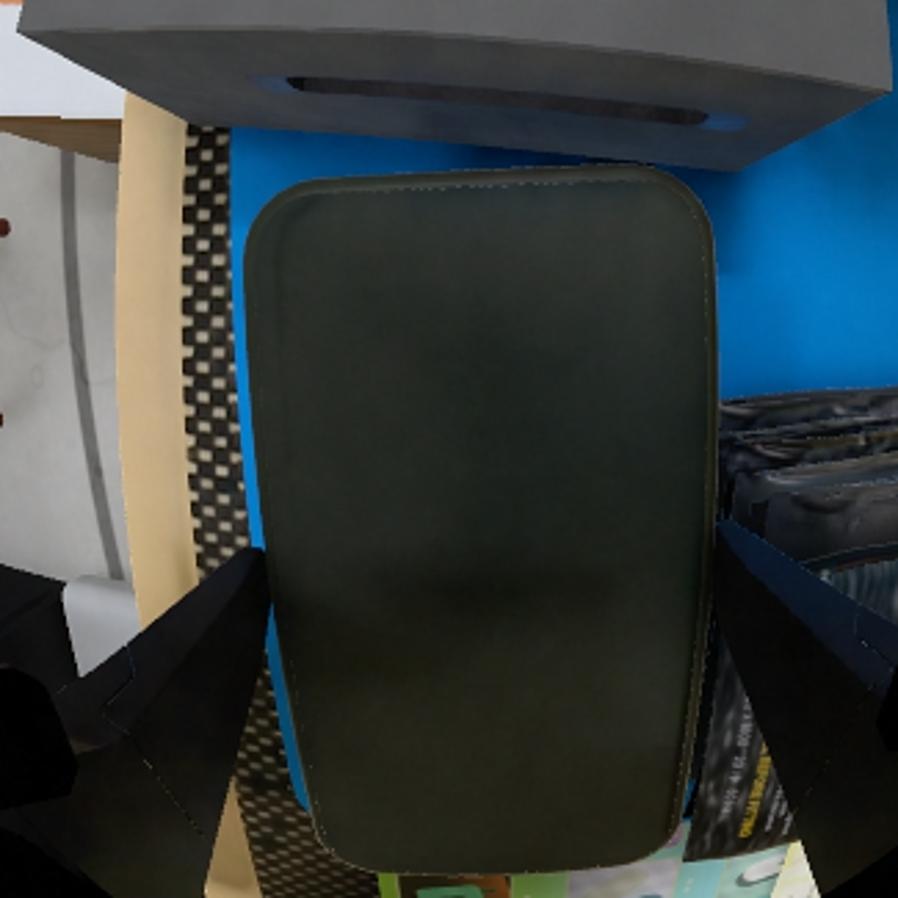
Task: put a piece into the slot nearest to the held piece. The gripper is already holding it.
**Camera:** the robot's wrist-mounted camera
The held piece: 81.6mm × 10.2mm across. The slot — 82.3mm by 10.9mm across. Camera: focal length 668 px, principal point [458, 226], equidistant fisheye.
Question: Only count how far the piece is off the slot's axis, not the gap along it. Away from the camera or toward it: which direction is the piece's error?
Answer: Toward the camera.
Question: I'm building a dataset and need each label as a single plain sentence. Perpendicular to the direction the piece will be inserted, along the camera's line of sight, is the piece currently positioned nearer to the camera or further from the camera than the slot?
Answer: It is positioned nearer to the camera.
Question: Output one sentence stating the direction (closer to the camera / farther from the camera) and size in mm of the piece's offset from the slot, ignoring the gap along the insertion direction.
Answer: The piece is 10.5 mm closer to the camera.
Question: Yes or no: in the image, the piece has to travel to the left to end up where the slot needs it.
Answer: No
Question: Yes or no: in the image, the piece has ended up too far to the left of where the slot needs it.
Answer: Yes
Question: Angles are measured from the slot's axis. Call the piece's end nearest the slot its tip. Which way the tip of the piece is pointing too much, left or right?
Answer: It points too much to the left.
